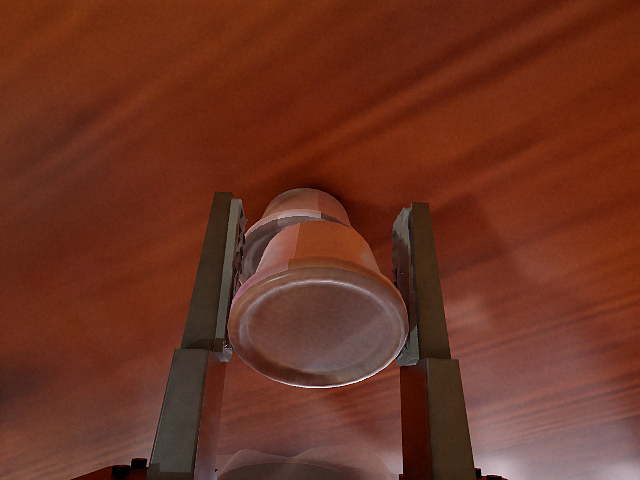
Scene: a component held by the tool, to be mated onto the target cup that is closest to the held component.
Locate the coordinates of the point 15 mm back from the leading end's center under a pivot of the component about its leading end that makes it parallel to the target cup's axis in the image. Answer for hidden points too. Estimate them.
x=317, y=303

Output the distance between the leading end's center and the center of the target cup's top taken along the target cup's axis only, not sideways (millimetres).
8.1

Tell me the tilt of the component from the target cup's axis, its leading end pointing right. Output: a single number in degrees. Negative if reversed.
-1

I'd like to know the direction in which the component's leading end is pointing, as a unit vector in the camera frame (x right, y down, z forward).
[0.00, -0.61, 0.79]

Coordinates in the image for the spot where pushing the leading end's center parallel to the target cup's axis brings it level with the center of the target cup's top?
x=318, y=244

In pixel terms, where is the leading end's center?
x=318, y=263

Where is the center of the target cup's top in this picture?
x=302, y=273

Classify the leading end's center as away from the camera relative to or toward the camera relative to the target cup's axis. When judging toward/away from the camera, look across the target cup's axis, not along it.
toward
